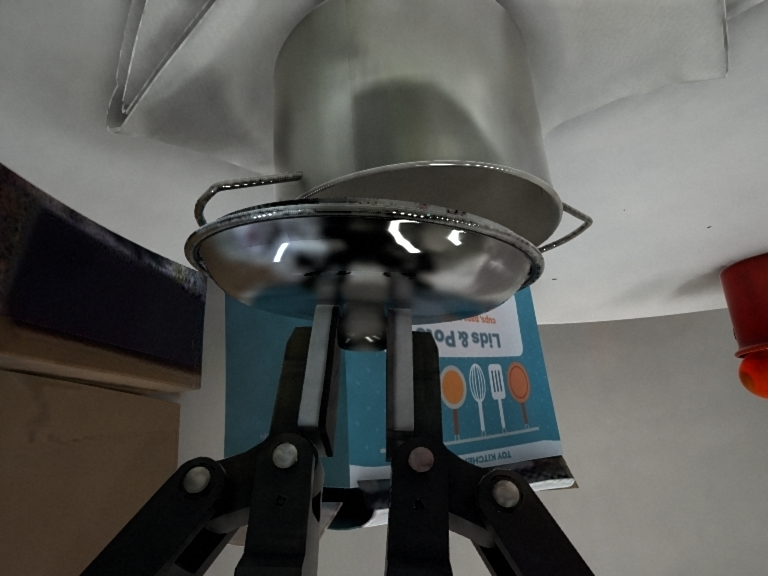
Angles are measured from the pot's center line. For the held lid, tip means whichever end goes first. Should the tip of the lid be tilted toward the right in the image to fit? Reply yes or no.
no
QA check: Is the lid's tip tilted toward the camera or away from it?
The tip is tilted 4.4° toward the camera.
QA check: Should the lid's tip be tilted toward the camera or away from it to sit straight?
The tip should be tilted 4.4° away from the camera.
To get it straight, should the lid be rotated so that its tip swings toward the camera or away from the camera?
Away from the camera
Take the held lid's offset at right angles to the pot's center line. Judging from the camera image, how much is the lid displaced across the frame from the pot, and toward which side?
15 mm toward the left
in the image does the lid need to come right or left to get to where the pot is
right
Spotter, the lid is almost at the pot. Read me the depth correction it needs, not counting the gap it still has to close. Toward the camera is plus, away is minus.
-15 mm
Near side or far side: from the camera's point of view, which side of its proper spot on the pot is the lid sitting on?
Near side
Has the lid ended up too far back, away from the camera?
No
